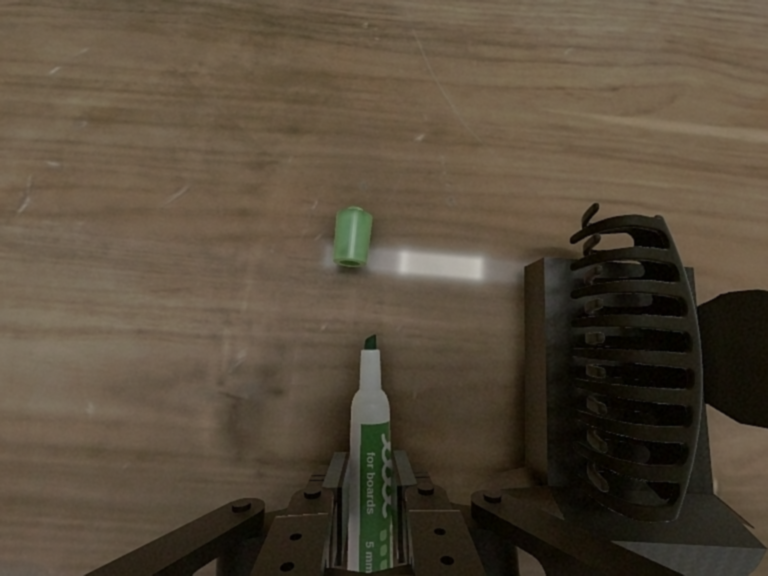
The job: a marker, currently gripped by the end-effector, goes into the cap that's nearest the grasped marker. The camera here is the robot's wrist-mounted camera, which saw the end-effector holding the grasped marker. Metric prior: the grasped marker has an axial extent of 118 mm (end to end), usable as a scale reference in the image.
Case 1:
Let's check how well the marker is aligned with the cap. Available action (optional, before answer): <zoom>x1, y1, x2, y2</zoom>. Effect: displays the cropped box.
<zoom>250, 190, 470, 410</zoom>
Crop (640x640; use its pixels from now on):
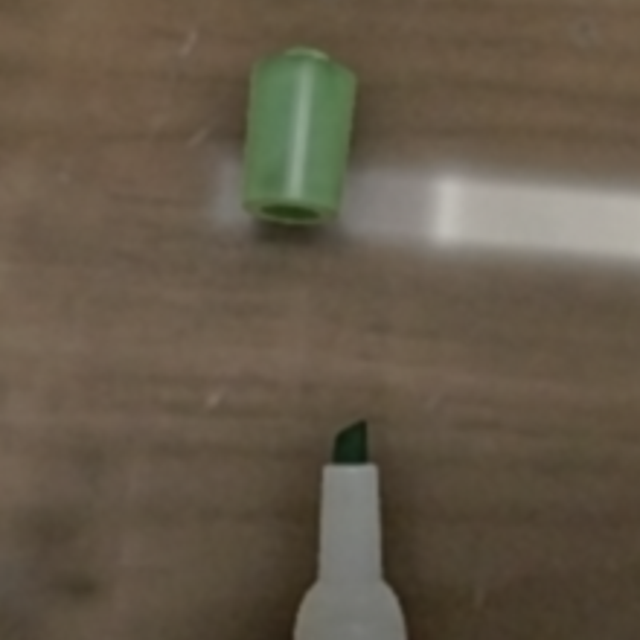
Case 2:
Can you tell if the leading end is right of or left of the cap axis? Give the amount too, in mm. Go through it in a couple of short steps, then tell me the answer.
Leading end at [355, 419], cap at [290, 212]
Gap along the axis ≈ 31.7 mm
Pushed straight in, it lands at [373, 212]
Its miss has a component of 83.1 px right
Scale that way ≈ 6.4 px/mm
Offset = 83.1 / 6.4 = 13.0 mm
=> Right, 13.0 mm
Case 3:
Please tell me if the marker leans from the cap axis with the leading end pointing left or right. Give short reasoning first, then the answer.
Leading end at [355, 419]
20 mm back along its center line: [355, 558]
If it were straight, that would be at [343, 558]
The difference has a component of 12.2 px right
At about 6.88 px/mm, that's 12.2 / 6.88 = 1.8 mm
Its rear end leans asin(1.8 / 20) = 5° that way, so its leading end points left
=> Left
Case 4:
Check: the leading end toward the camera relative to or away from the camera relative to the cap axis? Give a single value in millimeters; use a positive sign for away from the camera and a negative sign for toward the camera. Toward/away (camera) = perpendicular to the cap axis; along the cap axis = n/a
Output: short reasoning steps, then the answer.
Leading end at [355, 419], cap at [290, 212]
Gap along the axis ≈ 31.7 mm
Pushed straight in, it lands at [373, 212]
Its miss has a component of 8.2 px toward the camera
Scale that way ≈ 1.49 px/mm
Offset = 8.2 / 1.49 = 5.5 mm
=> -5.5
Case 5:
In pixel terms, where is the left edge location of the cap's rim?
[260, 209]
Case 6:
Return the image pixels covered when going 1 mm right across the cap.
6.3
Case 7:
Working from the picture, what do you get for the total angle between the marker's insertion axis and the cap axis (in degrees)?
5 degrees
